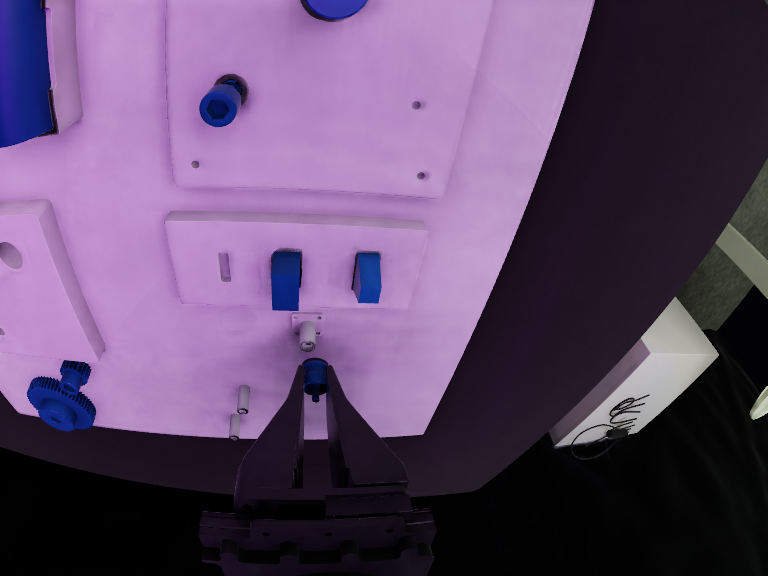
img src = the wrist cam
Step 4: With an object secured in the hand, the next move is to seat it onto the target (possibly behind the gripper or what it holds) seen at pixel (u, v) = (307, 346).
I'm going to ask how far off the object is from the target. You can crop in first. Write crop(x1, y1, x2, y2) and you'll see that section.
crop(260, 320, 360, 420)
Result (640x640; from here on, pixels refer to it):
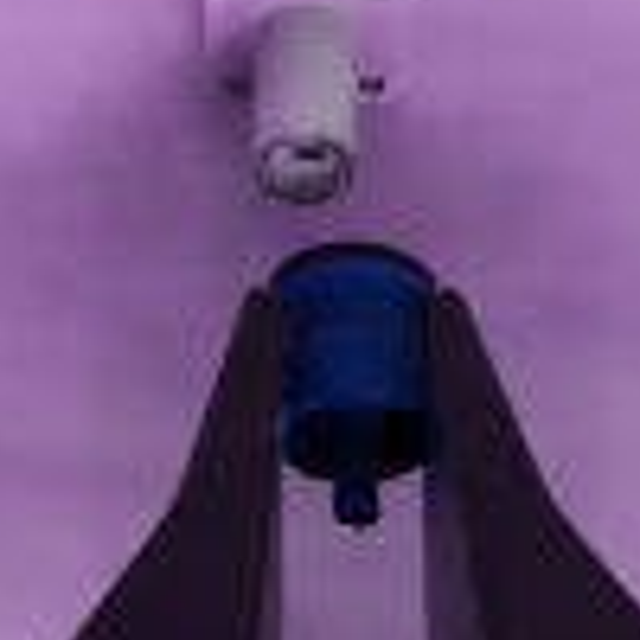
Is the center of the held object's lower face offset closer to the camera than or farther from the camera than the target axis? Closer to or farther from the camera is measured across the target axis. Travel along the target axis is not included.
Farther
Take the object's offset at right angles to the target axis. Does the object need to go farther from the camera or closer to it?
Closer to the camera, by 5.1 mm.
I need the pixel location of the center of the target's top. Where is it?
(305, 172)
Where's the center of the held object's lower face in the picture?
(352, 291)
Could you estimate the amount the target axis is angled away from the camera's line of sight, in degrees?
50 degrees
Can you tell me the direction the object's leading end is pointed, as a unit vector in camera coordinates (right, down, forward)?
[-0.13, -0.66, 0.74]
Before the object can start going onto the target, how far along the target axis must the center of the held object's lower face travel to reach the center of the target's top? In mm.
8.4 mm
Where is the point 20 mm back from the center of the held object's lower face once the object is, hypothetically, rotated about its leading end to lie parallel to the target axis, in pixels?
(361, 497)
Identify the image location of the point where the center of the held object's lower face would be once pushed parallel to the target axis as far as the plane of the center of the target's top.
(349, 211)
